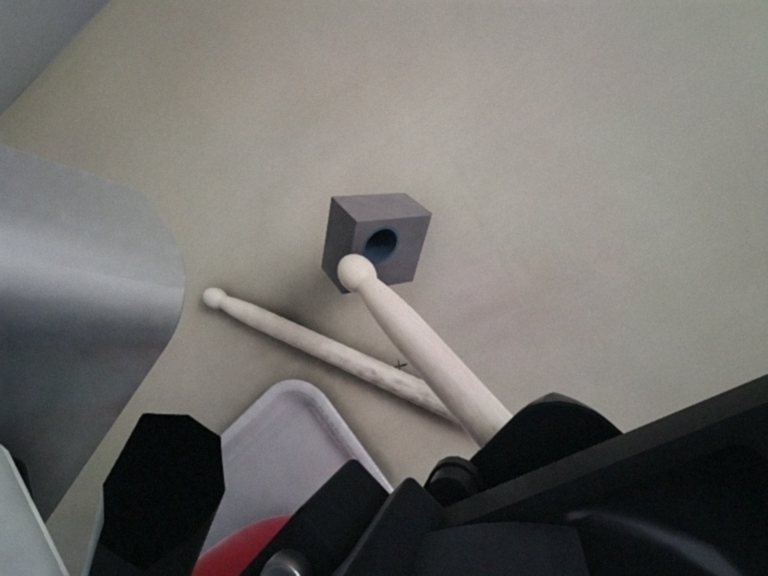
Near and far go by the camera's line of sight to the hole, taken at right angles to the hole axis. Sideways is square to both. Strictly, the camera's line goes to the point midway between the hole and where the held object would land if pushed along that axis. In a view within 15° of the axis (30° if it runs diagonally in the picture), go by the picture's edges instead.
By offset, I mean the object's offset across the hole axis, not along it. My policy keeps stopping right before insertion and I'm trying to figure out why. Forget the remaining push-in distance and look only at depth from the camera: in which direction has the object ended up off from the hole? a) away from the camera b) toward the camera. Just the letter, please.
b
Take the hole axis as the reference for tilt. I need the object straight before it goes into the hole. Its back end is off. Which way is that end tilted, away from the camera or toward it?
Away from the camera.
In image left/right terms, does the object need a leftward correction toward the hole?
No
